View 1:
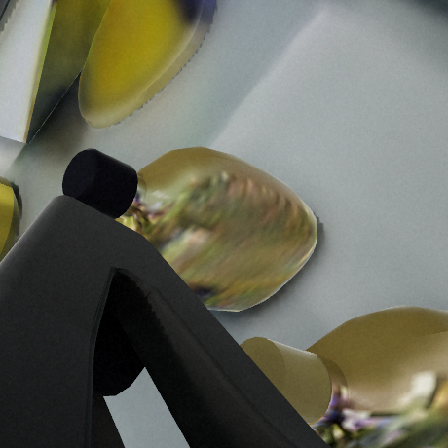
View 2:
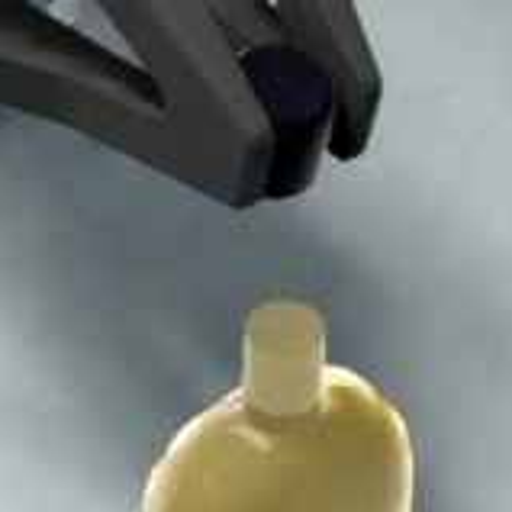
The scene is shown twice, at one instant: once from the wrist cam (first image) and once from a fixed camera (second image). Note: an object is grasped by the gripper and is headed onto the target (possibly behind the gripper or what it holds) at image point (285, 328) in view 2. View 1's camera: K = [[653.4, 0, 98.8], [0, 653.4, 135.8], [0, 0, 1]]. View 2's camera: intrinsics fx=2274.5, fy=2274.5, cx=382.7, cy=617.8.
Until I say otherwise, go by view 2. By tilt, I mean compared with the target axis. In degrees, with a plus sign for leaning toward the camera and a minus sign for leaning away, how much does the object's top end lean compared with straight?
+7°
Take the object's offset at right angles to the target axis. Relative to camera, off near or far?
Far
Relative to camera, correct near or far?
Near
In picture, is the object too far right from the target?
No
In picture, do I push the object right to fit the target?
Yes
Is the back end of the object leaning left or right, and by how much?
Right, 6°
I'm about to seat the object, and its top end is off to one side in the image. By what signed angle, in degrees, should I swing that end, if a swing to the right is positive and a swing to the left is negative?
-6°
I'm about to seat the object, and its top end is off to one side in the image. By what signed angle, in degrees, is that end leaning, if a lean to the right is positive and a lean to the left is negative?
6°
